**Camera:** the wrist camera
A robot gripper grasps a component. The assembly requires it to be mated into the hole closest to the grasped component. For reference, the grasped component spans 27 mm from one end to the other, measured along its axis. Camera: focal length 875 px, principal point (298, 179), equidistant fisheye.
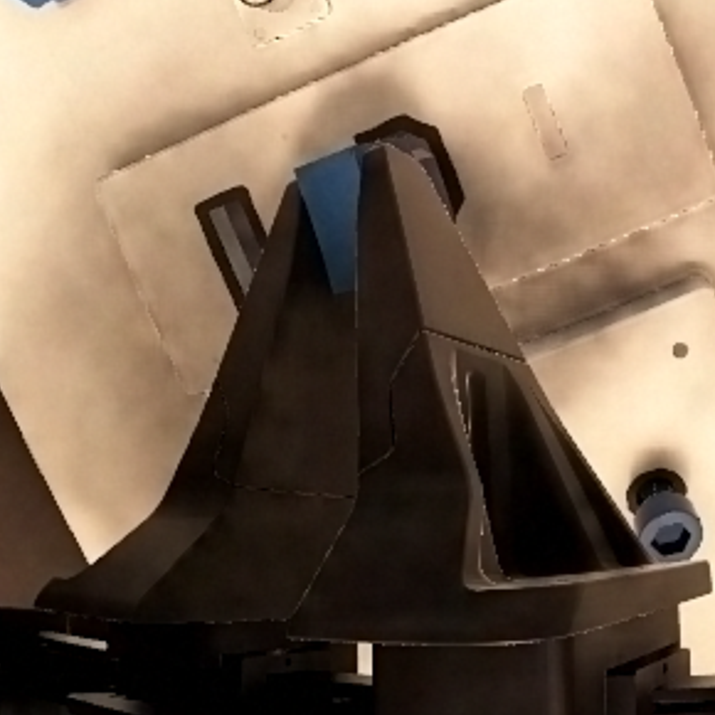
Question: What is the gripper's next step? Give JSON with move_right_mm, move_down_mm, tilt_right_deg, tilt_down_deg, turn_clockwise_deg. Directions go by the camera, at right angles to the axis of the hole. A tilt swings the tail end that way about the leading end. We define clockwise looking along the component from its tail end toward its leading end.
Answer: {"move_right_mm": -3.3, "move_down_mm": -1.8, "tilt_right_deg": 25, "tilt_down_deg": -2, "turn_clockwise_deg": 0}
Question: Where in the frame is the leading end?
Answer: (427, 195)
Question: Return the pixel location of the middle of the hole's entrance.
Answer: (413, 178)
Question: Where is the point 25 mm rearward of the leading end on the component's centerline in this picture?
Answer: (349, 220)
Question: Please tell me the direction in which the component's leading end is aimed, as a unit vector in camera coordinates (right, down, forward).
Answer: [0.60, -0.14, 0.78]
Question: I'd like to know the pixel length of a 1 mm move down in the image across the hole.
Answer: 5.2
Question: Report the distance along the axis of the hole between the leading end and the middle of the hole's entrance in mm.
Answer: Hard to tell from nearly end-on: probably 2 to 20 mm. A side view would settle it.
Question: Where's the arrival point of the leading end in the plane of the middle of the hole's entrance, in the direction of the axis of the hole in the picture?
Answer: (430, 187)
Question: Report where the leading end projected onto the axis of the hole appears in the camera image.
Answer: (409, 184)
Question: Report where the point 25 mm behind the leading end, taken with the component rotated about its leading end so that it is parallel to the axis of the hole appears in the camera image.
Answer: (416, 219)
